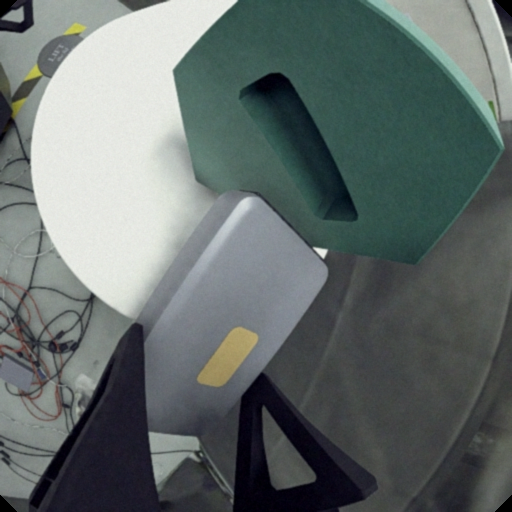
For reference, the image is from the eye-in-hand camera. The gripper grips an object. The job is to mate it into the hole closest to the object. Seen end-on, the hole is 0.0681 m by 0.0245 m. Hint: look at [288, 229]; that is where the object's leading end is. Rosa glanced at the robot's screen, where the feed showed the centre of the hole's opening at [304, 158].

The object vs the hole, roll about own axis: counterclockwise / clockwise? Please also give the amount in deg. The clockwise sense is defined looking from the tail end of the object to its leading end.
Counterclockwise, 1 deg
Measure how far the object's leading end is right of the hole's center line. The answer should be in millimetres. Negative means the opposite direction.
11.4
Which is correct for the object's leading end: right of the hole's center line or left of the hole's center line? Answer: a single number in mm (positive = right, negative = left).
11.4
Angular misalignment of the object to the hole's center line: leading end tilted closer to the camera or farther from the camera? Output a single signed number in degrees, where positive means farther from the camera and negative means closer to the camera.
-14
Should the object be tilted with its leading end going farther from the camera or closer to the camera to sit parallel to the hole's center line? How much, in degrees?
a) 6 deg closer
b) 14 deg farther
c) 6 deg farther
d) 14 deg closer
b
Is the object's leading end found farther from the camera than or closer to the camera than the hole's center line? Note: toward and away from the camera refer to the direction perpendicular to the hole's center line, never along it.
Farther
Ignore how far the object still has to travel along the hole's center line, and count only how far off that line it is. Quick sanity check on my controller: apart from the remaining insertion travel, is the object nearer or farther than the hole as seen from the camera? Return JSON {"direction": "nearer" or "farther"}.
{"direction": "farther"}
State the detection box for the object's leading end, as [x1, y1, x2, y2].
[238, 187, 329, 264]
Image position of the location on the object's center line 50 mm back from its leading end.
[222, 324]
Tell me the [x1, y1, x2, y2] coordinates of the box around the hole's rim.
[234, 67, 361, 222]
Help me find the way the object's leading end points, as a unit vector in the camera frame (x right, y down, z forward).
[0.57, -0.82, 0.07]
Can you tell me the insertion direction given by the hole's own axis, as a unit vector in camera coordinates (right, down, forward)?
[0.55, -0.78, 0.30]
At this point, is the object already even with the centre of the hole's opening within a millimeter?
No
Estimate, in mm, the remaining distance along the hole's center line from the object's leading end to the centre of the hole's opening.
16.4 mm
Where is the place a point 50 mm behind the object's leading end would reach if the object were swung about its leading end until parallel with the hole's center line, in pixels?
[220, 328]
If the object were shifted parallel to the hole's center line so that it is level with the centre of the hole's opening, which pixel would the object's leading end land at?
[306, 203]
